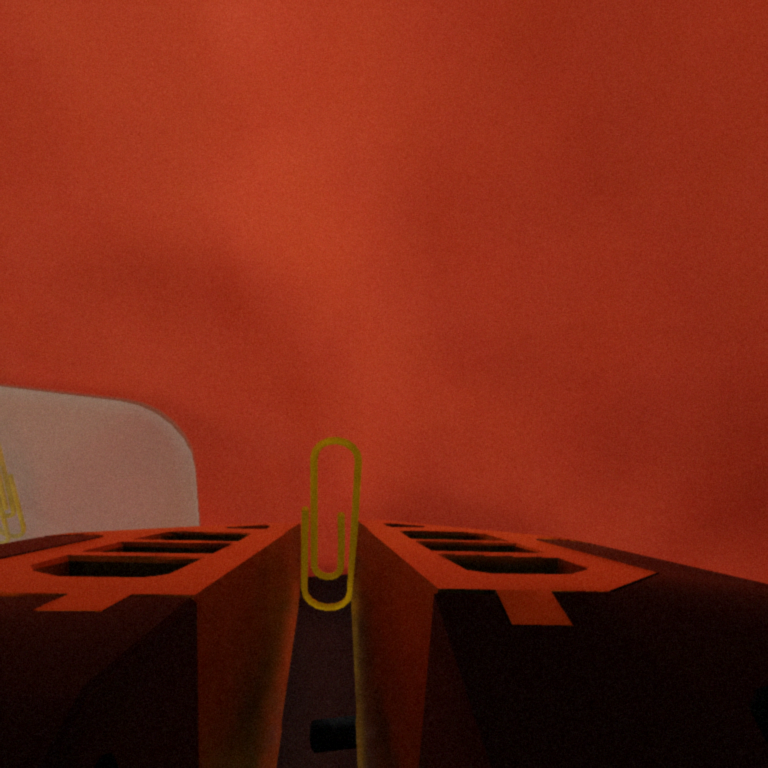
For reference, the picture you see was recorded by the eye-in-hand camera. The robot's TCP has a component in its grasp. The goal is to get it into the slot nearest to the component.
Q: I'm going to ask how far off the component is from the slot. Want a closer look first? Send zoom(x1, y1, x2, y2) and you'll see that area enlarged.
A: zoom(40, 328, 480, 768)
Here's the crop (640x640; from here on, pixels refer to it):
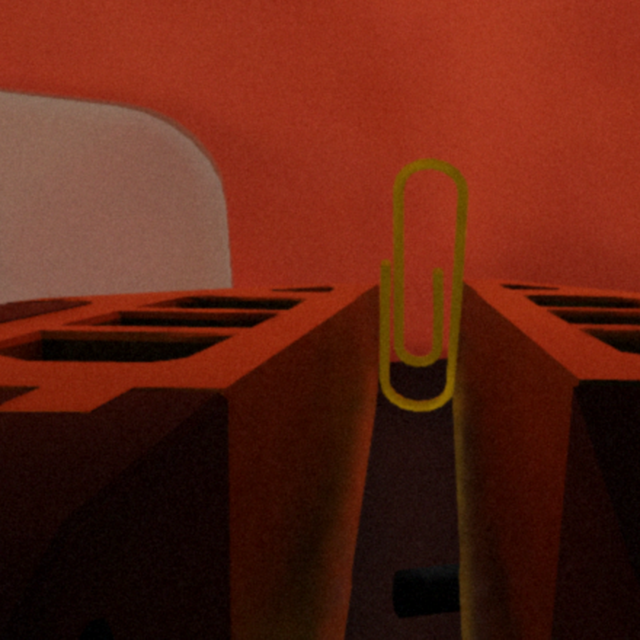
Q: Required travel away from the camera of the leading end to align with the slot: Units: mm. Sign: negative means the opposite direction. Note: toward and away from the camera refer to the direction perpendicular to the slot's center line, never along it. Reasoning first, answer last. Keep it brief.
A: Leading end at [416, 409], slot at [444, 588]
Gap along the axis ≈ 34.4 mm
Pushed straight in, it lands at [409, 585]
Its miss has a component of 2.2 px away from the camera
Scale that way ≈ 7.36 px/mm
Offset = 2.2 / 7.36 = 0.3 mm
So: -0.3
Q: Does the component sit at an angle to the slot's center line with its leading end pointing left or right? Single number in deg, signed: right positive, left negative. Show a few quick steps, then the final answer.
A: Leading end at [416, 409]
30 mm back along its center line: [421, 199]
If it were straight, that would be at [425, 202]
The difference has a component of 4.2 px left
At about 9.84 px/mm, that's 4.2 / 9.84 = 0.4 mm
Its rear end leans asin(0.4 / 30) = 1° that way, so its leading end points right
So: 1
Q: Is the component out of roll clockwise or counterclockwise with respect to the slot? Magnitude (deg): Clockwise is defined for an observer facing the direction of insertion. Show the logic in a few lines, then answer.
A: Across its leading end, its midline runs from [389, 407] to [444, 411]
Matched to the slot, that would run from [389, 412] to [444, 407]
So it's rolled about 11° clockwise
So: 11 degrees clockwise
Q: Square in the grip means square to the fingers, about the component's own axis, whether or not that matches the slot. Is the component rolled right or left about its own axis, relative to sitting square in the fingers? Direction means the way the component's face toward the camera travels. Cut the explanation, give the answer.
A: left
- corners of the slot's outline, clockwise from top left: [390, 570], [492, 559], [499, 606], [392, 619]
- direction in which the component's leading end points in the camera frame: [-0.06, 0.90, 0.44]
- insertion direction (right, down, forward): [-0.08, 0.89, 0.45]
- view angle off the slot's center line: 31 degrees
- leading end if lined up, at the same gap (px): [457, 413]
